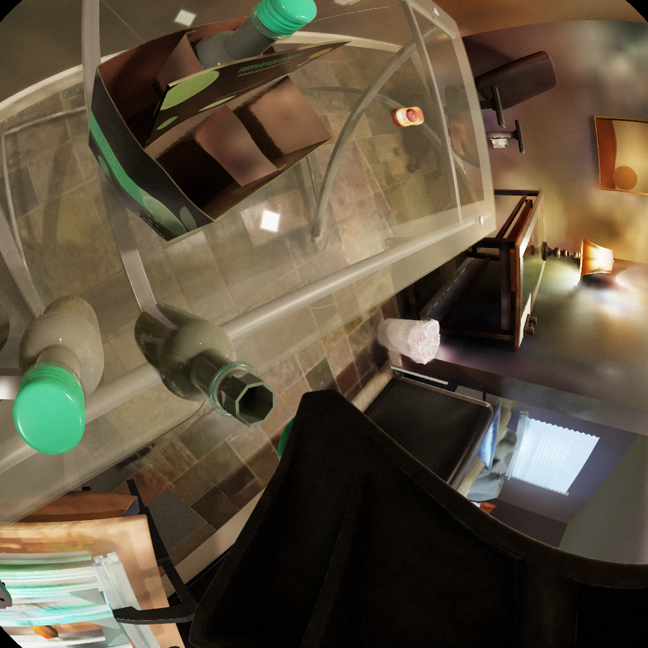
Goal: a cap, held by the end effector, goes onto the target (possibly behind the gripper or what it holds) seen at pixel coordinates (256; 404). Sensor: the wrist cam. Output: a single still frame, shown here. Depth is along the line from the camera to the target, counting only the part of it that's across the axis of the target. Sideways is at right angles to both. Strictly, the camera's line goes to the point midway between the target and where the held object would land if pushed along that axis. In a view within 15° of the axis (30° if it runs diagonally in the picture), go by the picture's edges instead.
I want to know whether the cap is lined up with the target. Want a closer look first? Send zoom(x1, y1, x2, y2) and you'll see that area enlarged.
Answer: zoom(210, 370, 360, 520)
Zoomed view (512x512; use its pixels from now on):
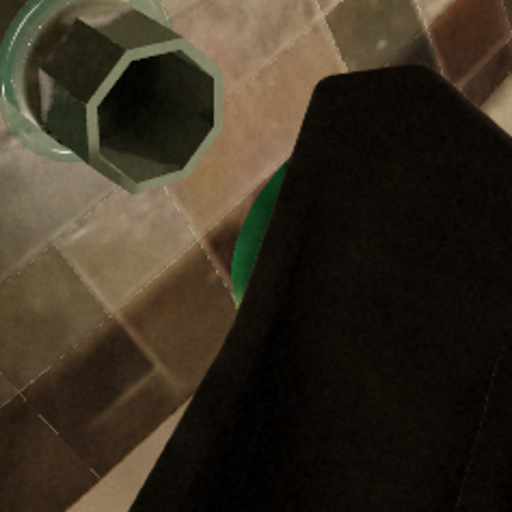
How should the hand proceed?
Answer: Move the cap 6 mm towards the camera. Then slide it straight on.
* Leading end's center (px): (329, 234)
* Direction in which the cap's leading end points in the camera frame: [-0.69, -0.19, 0.70]
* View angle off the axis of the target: 39.4°
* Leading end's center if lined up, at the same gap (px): (296, 210)
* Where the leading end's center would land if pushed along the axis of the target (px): (189, 142)
